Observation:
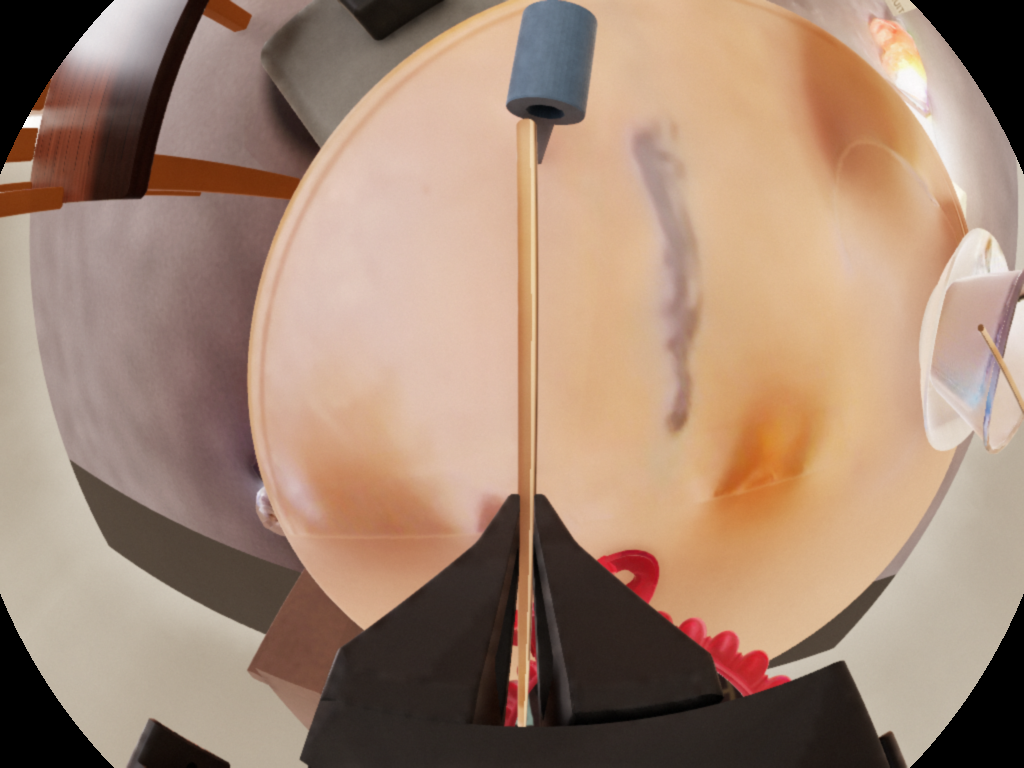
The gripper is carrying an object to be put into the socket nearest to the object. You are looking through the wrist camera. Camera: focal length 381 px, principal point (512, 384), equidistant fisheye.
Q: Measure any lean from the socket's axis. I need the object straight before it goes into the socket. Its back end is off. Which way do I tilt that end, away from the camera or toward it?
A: Away from the camera.

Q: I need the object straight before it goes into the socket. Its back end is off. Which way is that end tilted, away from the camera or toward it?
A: Toward the camera.

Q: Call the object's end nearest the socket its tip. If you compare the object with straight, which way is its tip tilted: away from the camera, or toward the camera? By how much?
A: Away from the camera, 11 degrees

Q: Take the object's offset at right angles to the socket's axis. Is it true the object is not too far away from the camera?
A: No

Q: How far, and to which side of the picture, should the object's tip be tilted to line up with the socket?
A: 8° to the right

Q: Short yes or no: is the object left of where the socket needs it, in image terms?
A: Yes

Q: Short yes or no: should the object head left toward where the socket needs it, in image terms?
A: No
